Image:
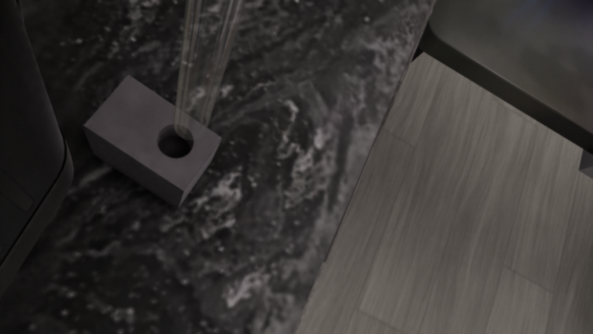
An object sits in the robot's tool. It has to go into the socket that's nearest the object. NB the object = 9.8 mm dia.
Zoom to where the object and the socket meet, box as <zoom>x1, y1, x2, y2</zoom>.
<zoom>130, 70, 240, 180</zoom>
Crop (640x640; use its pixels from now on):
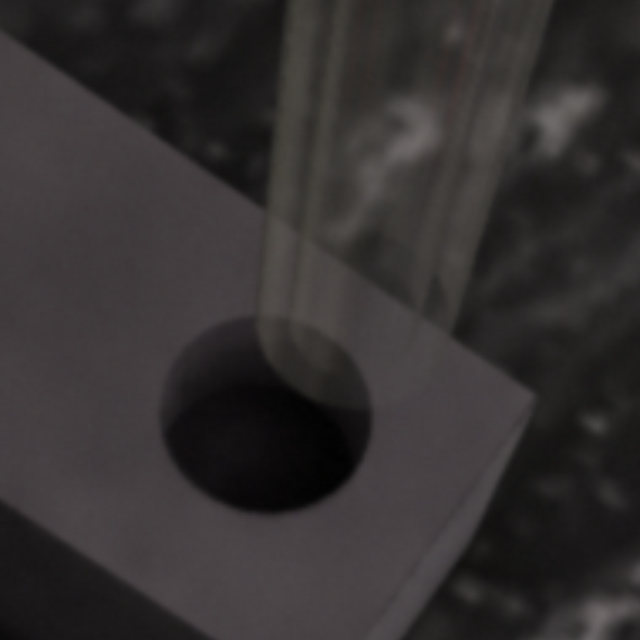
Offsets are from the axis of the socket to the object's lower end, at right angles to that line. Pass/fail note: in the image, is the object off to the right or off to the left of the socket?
Off to the right
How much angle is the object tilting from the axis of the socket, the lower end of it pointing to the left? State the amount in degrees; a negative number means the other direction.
-0.8
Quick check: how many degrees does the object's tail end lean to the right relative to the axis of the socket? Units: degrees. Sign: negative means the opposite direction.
-0.8
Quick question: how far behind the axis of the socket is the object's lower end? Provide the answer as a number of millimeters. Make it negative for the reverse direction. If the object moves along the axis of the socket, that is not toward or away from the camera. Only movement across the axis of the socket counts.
3
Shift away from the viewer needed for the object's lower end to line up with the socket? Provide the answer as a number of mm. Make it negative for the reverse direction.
-3
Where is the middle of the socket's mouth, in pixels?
[266, 413]
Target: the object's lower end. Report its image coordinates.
[354, 318]
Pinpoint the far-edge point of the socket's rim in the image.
[287, 318]
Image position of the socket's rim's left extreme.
[160, 391]
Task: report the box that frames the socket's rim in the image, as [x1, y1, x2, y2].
[158, 315, 372, 513]
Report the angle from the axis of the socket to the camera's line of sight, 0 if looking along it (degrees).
18.0 deg
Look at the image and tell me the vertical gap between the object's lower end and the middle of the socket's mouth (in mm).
10 mm
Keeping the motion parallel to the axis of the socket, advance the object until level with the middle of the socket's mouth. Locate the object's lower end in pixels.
[338, 381]
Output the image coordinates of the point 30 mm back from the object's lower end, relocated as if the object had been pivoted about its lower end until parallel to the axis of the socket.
[414, 71]
